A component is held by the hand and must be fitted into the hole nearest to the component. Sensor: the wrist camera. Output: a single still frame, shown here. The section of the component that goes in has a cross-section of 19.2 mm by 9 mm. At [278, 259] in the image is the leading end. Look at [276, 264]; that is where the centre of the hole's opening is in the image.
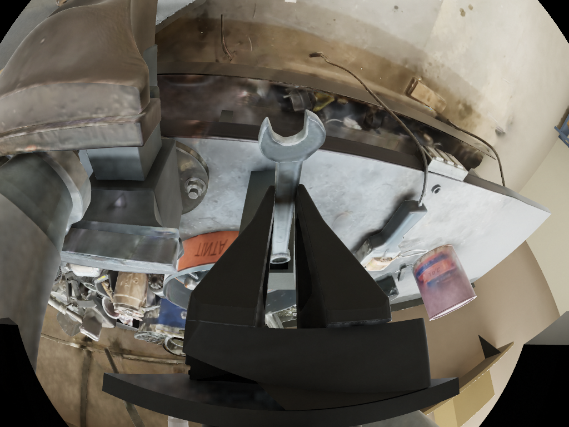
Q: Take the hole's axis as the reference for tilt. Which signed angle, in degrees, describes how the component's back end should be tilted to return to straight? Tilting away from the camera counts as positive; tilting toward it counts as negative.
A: +12°
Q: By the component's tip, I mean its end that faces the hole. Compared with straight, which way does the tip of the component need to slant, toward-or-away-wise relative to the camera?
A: Toward the camera
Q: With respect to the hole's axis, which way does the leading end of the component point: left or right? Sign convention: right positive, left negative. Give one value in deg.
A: -6
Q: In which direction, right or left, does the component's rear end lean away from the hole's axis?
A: Right
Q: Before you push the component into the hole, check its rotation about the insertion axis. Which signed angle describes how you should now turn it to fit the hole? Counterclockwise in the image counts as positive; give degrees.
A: -9°
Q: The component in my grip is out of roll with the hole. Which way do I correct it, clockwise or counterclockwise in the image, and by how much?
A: Clockwise, by 9°.
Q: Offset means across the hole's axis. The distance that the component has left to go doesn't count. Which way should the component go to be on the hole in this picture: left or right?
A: left
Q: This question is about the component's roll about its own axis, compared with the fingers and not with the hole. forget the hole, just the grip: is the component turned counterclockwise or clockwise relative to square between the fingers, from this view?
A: counterclockwise
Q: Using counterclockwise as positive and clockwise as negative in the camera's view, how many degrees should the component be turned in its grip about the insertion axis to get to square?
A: -8°
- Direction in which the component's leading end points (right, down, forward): [-0.06, 0.50, 0.86]
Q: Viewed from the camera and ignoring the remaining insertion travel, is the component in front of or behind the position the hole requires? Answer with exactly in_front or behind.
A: behind
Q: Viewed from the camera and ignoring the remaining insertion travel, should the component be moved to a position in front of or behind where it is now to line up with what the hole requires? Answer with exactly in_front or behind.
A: in_front
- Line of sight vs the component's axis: 19°
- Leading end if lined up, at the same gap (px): [276, 262]
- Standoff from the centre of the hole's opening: 4 mm
